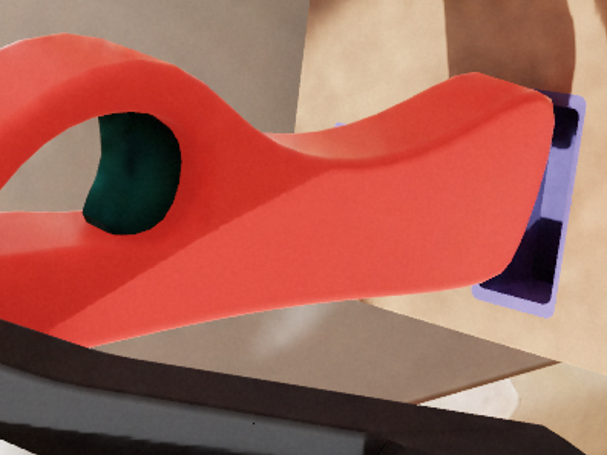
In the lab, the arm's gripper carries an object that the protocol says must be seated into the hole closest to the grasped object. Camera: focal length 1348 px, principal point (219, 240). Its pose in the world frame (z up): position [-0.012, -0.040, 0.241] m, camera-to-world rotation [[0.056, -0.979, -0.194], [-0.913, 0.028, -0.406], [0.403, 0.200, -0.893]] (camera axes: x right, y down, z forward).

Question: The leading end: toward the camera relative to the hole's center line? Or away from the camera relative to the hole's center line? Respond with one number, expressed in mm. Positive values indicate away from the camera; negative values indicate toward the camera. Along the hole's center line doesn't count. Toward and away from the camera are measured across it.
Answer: 0.2
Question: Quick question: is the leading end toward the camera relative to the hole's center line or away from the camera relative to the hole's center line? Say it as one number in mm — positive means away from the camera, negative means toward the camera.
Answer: 0.2
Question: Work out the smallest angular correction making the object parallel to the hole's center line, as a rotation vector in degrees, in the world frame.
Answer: [-5, 0, 0]
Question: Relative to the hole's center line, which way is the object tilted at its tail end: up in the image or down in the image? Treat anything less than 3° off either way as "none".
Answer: none
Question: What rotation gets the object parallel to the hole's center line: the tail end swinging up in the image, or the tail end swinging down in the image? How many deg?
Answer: up, 1°
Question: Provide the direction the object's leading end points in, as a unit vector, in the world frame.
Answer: [-0.05, -0.89, -0.45]
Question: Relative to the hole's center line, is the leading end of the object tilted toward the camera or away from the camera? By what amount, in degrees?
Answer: away, 5°
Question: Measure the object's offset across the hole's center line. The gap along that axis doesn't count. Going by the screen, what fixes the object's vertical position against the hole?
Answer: Bring it lower
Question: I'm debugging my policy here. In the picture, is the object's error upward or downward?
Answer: Upward
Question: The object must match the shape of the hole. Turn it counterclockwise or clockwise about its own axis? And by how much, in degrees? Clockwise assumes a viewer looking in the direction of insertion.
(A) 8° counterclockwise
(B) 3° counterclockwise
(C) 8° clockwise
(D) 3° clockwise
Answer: A
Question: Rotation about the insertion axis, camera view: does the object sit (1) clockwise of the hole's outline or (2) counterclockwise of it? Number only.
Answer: 1
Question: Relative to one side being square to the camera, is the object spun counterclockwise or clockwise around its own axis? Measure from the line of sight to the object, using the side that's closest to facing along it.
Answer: clockwise
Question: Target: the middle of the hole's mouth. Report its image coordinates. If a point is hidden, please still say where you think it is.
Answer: (526, 201)
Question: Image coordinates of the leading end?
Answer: (506, 175)
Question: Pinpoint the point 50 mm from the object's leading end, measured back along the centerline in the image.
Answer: (355, 186)
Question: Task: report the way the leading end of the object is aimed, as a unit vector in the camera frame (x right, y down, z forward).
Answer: [0.63, -0.07, 0.77]
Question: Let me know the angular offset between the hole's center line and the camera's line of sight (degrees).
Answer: 31°
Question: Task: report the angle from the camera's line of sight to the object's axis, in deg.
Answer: 27°
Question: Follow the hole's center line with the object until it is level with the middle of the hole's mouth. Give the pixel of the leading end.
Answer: (524, 174)
